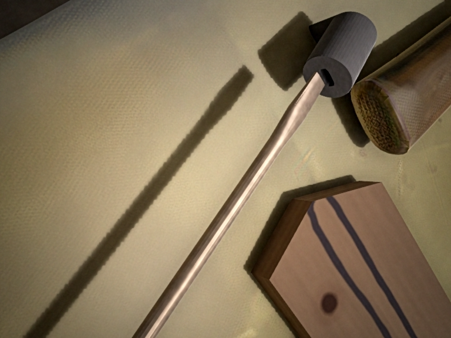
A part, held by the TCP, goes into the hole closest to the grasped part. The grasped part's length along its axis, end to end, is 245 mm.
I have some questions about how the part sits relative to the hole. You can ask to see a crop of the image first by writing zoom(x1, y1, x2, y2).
zoom(250, 10, 370, 130)
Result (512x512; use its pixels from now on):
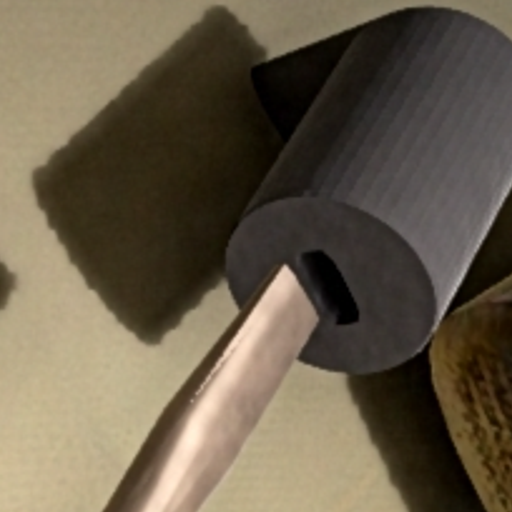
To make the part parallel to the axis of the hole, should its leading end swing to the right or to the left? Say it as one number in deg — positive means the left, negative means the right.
3
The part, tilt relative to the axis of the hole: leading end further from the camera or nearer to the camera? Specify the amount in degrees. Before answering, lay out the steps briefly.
Leading end at (298, 292)
20 mm back along its center line: (185, 457)
If it were straight, that would be at (209, 441)
The difference has a component of 29.6 px further from the camera
At about 7.82 px/mm, that's 29.6 / 7.82 = 3.8 mm
Its tail end leans asin(3.8 / 20) = 11° that way, so its leading end points nearer to the camera
Answer: 11° nearer
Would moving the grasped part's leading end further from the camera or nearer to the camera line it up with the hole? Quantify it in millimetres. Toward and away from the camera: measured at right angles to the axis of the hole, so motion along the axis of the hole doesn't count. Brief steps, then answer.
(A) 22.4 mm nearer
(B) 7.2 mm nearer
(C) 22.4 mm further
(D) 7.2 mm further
Leading end at (298, 292), hole at (328, 288)
Gap along the axis ≈ 9.7 mm
Pushed straight in, it lands at (337, 226)
Its miss has a component of 59.2 px nearer to the camera
Scale that way ≈ 8.2 px/mm
Offset = 59.2 / 8.2 = 7.2 mm
Answer: D
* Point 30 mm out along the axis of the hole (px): (202, 504)
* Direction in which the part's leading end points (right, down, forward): [0.55, -0.77, 0.33]
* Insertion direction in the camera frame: [0.47, -0.72, 0.51]
